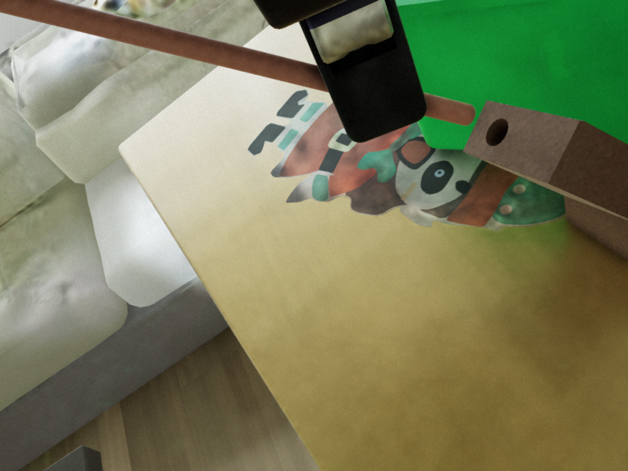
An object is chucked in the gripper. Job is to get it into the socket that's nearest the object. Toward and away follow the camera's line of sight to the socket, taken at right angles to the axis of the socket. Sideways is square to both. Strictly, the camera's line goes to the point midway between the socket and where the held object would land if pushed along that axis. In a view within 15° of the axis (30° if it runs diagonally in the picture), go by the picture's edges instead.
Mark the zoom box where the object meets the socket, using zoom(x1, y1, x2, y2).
zoom(420, 60, 540, 180)
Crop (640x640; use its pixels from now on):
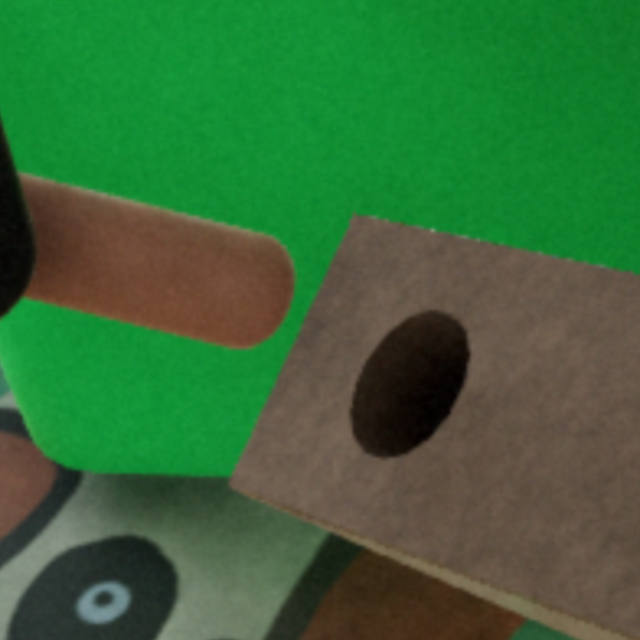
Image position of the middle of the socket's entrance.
(408, 384)
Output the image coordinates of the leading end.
(280, 299)
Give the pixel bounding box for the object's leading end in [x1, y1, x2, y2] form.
[252, 243, 309, 355]
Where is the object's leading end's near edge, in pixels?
(301, 311)
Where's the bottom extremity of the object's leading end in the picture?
(261, 355)
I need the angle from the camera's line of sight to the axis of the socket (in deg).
52
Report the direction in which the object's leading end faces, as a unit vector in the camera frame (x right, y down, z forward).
[0.96, 0.18, 0.19]
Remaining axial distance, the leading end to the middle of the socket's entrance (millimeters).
6.0 mm
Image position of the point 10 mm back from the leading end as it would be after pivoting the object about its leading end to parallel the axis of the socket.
(132, 229)
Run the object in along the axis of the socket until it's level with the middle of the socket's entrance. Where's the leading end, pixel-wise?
(364, 339)
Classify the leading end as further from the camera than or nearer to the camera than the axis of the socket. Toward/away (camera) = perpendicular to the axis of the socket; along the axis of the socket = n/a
further
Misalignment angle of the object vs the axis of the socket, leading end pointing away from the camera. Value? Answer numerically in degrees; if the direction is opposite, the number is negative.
-11
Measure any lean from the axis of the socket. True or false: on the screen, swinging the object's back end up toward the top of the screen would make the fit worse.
False
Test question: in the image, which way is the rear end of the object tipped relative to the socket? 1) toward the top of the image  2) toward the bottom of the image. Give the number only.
2
